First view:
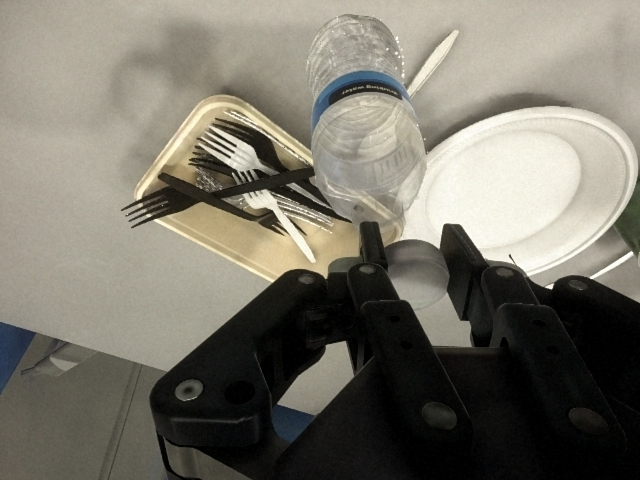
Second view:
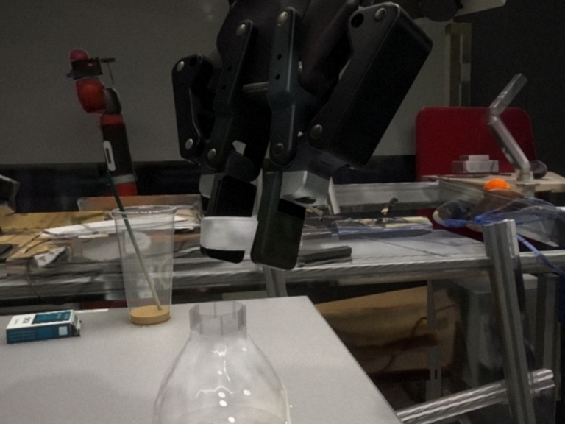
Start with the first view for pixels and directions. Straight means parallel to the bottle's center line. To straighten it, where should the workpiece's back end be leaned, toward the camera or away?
It should be leaned away from the camera.
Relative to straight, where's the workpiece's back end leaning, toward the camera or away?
It's leaning toward the camera.
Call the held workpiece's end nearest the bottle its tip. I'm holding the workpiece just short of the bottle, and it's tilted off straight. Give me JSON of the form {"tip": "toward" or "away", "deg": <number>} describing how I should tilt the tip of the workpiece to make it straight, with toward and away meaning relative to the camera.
{"tip": "toward", "deg": 6}
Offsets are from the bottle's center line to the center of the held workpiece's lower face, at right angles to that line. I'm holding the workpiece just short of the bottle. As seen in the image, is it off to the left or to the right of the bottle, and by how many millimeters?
To the right, 8.8 mm
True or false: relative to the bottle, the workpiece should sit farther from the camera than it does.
True
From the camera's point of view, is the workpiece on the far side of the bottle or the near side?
The near side
